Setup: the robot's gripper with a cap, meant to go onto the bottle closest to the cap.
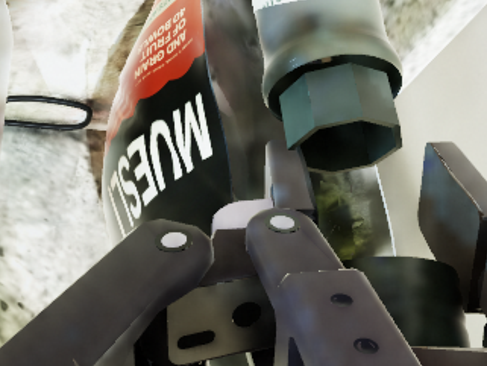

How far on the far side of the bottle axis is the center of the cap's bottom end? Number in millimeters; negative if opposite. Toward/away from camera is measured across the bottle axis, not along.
+4.2

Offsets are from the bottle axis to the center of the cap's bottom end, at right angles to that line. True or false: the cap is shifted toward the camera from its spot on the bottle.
False
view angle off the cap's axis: 74 degrees
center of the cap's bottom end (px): (377, 280)
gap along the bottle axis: 28.4 mm

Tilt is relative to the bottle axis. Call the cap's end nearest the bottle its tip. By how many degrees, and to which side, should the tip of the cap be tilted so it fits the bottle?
6° to the left

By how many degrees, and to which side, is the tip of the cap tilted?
6° to the right
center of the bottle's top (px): (346, 147)
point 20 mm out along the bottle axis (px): (364, 234)

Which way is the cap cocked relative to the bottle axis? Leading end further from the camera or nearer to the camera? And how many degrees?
nearer, 1 degree
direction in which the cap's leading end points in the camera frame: [0.01, -0.86, 0.51]
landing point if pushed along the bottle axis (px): (350, 155)
